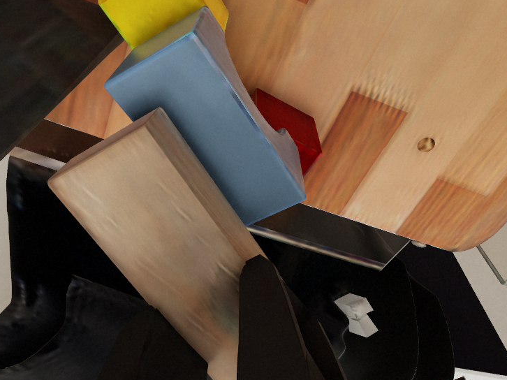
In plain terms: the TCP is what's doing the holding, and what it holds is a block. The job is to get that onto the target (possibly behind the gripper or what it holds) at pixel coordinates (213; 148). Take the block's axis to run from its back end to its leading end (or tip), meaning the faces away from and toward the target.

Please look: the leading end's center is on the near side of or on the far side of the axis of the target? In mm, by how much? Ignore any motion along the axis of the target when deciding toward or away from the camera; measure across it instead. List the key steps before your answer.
Leading end at [211, 257], target at [213, 148]
Gap along the axis ≈ 12.4 mm
Pushed straight on, it lands at [215, 226]
Its miss has a component of 76.9 px to the far side
Scale that way ≈ 2.63 px/mm
Offset = 76.9 / 2.63 = 29.2 mm
Final answer: Far side, 29.2 mm
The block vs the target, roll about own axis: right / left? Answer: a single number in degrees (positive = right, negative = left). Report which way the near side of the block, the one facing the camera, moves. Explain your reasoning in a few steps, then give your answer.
Across its leading end, its midline runs from [171, 276] to [253, 236]
Matched to the target, that would run from [170, 276] to [253, 237]
So it's rolled about 1° left
Final answer: -1
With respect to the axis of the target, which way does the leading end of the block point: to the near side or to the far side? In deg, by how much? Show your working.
If it were straight, the block would be seen about 48° from end-on
It's seen about 39° from end-on
Its back end leans 48 - 39 = 9° to the near side, so its leading end points to the far side
Final answer: Far side, 9°
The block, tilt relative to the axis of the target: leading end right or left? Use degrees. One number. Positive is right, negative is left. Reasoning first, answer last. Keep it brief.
Leading end at [211, 257]
10 mm back along its center line: [205, 281]
If it were straight, that would be at [207, 286]
The difference has a component of 2.5 px left
At about 3.75 px/mm, that's 2.5 / 3.75 = 0.7 mm
Its back end leans asin(0.7 / 10) = 4° that way, so its leading end points right
Final answer: 4
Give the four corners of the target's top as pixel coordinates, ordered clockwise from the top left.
[99, 85], [194, 29], [309, 201], [227, 237]
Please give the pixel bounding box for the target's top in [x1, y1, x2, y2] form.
[99, 29, 309, 237]
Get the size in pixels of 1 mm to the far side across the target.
3.0
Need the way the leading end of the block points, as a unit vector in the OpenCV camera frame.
[0.03, -0.33, 0.94]
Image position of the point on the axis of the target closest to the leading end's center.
[208, 175]
